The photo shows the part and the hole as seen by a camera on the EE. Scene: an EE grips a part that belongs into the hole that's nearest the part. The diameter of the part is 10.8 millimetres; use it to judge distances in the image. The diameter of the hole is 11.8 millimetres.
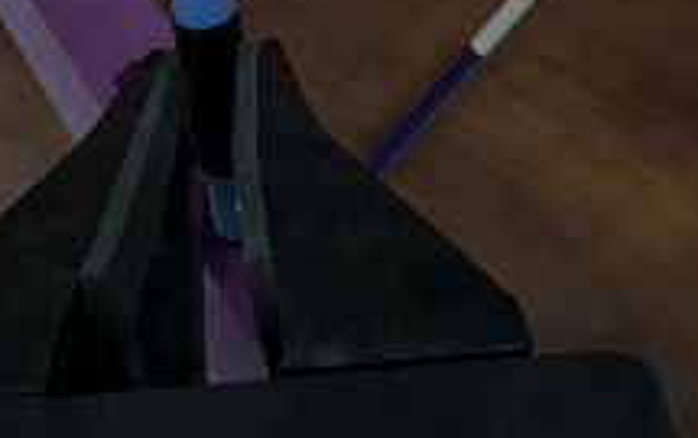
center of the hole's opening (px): (246, 219)
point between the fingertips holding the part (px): (217, 73)
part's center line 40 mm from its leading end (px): (204, 6)
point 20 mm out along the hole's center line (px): (227, 131)
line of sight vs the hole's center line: 40 degrees
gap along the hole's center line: 2 mm
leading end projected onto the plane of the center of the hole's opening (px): (245, 232)
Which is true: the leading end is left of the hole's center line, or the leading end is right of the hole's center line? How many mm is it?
left, 1 mm
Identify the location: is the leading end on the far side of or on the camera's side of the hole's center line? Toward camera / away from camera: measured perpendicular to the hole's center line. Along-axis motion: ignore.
camera's side
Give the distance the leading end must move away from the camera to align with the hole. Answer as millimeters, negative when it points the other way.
3
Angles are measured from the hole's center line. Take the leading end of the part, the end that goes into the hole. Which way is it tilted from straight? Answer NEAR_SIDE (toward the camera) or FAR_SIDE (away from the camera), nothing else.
NEAR_SIDE
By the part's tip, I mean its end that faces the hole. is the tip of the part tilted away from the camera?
no
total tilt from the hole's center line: 10 degrees
